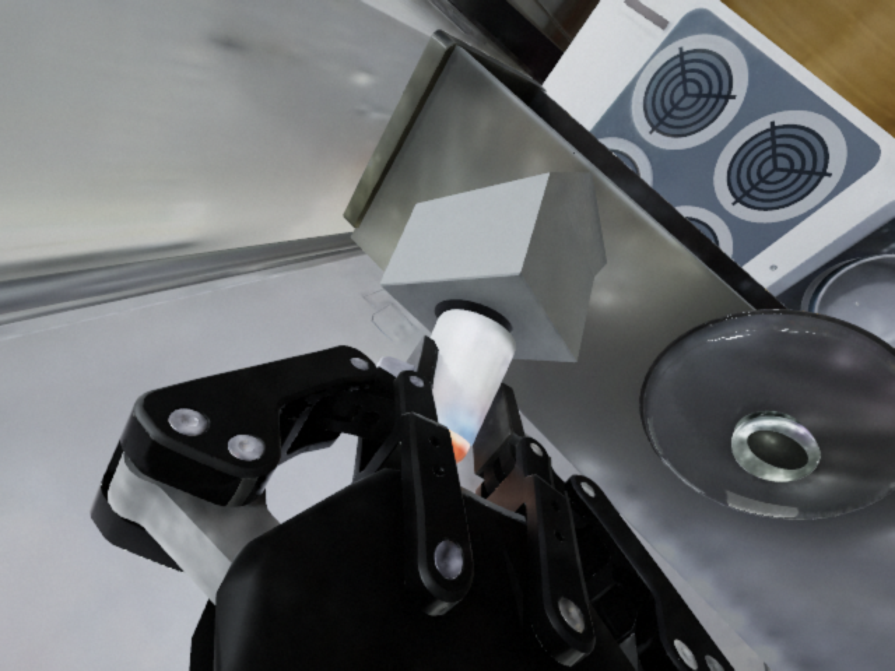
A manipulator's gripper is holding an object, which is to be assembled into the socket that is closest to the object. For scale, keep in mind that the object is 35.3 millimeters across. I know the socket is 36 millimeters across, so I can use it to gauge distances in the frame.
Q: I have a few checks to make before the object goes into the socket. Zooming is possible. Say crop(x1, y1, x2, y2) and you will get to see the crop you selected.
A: crop(390, 280, 570, 460)
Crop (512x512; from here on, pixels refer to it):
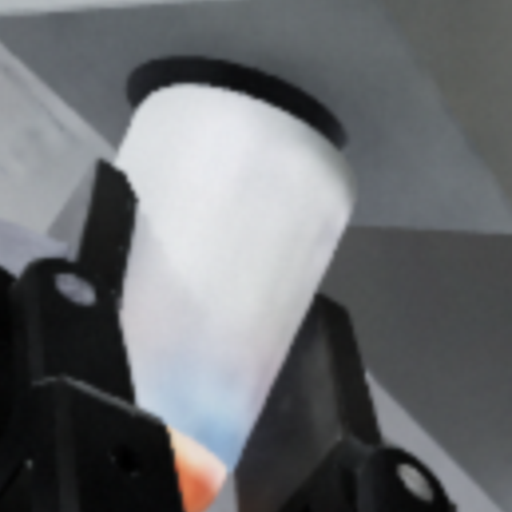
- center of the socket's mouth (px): [235, 121]
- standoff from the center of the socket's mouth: 5.9 mm
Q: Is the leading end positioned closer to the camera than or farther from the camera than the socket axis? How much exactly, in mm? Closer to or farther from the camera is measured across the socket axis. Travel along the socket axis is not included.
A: 3.5 mm closer
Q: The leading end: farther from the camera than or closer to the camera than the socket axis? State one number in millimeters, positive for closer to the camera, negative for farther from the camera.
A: 3.5
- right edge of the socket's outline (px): [346, 157]
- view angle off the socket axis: 64 degrees
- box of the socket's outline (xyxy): [126, 56, 349, 177]
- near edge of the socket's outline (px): [251, 67]
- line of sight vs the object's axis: 64 degrees
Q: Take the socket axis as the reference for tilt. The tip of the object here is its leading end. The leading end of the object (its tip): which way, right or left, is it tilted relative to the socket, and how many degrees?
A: Right, 5°
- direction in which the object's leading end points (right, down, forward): [0.39, -0.83, 0.40]
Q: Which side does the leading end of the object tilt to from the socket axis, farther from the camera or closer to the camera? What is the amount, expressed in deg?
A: 1 degree farther
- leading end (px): [247, 151]
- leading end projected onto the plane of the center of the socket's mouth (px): [258, 118]
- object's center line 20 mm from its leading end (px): [197, 266]
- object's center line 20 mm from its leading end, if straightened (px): [209, 272]
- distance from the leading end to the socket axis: 4.7 mm
